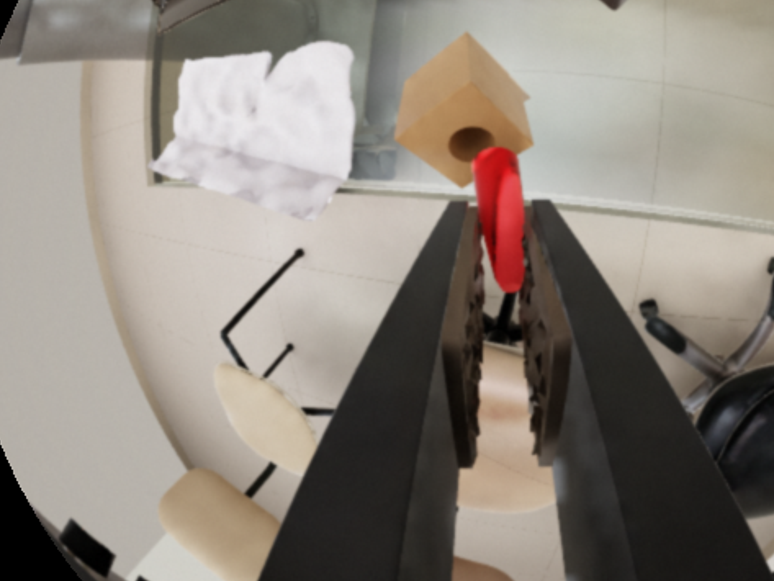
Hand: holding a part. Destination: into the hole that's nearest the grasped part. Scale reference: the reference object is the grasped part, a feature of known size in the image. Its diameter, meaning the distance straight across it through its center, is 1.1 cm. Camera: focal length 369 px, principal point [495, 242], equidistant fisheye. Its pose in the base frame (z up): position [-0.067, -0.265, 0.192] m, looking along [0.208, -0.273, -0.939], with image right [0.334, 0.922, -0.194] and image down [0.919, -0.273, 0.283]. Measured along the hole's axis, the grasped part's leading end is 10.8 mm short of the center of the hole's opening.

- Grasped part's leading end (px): [495, 165]
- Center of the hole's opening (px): [472, 145]
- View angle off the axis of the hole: 41 degrees
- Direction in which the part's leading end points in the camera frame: [-0.09, -0.82, 0.57]
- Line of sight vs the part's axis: 43 degrees
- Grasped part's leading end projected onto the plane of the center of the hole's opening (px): [492, 135]
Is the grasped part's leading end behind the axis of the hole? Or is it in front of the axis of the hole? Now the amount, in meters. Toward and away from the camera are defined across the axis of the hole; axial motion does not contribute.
0.0027 m in front
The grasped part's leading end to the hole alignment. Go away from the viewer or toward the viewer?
Away
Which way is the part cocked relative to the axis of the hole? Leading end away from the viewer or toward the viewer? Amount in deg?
1 degree away
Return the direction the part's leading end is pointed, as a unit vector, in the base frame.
[-0.66, -0.01, -0.75]
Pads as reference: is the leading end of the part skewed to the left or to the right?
Left
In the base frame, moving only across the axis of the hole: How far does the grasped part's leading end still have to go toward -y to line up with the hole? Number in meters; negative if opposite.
+0.0059
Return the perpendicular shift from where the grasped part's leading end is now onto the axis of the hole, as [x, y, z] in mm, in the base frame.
[0.5, -5.9, -0.5]
